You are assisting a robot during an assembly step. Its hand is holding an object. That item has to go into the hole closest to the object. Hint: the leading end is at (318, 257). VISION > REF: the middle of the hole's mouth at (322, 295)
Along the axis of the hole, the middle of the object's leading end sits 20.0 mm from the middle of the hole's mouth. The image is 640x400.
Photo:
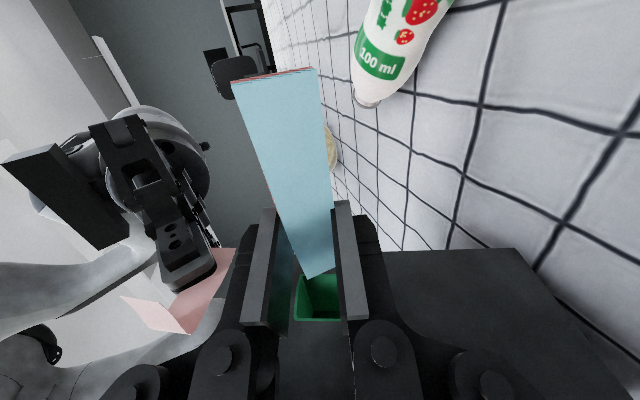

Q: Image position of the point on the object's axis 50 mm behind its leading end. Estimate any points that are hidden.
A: (298, 171)
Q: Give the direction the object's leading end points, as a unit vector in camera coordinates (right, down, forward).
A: [0.11, 0.67, 0.73]
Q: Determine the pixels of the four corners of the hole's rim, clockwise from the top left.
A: (300, 276), (347, 275), (349, 318), (294, 318)
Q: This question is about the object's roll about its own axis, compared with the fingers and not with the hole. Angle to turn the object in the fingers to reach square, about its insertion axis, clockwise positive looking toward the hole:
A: +22°
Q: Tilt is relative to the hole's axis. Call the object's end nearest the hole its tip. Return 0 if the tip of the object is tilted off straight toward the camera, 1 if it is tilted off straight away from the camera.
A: 1
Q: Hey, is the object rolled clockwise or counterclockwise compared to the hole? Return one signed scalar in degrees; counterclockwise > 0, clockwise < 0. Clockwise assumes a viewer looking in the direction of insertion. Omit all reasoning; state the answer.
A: +26
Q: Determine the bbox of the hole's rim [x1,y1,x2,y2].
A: [294, 275, 349, 318]
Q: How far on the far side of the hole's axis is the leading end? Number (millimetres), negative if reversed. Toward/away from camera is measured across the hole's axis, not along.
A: +7
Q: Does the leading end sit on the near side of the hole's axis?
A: No
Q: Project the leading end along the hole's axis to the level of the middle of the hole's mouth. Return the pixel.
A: (323, 281)
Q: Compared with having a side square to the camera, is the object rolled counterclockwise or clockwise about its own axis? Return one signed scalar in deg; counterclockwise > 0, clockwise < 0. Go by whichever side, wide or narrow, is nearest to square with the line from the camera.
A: +11
